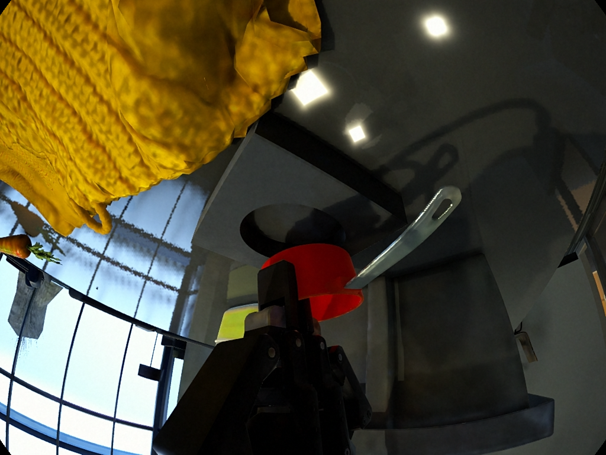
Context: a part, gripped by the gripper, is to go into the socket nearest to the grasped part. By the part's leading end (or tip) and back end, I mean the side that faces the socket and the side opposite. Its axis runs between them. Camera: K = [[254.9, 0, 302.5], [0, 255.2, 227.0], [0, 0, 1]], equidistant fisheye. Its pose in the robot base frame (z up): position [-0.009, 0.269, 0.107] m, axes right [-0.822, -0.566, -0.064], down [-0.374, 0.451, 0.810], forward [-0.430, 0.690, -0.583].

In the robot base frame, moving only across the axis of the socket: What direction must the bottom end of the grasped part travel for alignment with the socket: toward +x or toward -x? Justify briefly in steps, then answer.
Move to the right ≈ -9.9 mm, along [-0.85, -0.52, 0.00]
Move further from the camera ≈ -21.0 mm, along [-0.52, 0.85, 0.00]
x: -9.9 × -0.85 + -21.0 × -0.52 = 19.3 mm
So: +x
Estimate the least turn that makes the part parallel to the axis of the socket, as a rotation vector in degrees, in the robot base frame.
[-6, 11, 0]
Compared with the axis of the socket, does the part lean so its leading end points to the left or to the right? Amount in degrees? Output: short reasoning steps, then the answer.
Leading end at (305, 265)
30 mm back along its center line: (313, 307)
If it were straight, that would be at (302, 308)
The difference has a component of 11.0 px to the right
At about 1.62 px/mm, that's 11.0 / 1.62 = 6.8 mm
Its back end leans asin(6.8 / 30) = 13° that way, so its leading end points to the left
So: Left, 13 deg
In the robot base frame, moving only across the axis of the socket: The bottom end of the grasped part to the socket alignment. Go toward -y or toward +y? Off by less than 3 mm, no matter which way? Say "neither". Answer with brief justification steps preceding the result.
Move to the right ≈ -9.9 mm, along [-0.85, -0.52, 0.00]
Move further from the camera ≈ -21.0 mm, along [-0.52, 0.85, 0.00]
y: -9.9 × -0.52 + -21.0 × 0.85 = -12.7 mm
So: -y
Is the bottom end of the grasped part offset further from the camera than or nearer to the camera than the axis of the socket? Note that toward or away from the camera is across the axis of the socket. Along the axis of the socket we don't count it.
Further
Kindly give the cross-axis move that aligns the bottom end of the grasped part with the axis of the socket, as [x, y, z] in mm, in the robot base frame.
[19.3, -12.8, 0.0]
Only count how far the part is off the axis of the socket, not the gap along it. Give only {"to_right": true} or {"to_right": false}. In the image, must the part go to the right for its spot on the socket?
{"to_right": false}
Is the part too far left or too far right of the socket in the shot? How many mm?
Right, 9.9 mm
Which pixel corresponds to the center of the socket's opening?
(292, 238)
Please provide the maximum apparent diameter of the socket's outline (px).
106 px
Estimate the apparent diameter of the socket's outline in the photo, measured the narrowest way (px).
58 px
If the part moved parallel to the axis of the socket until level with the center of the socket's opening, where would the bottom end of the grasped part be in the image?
(305, 256)
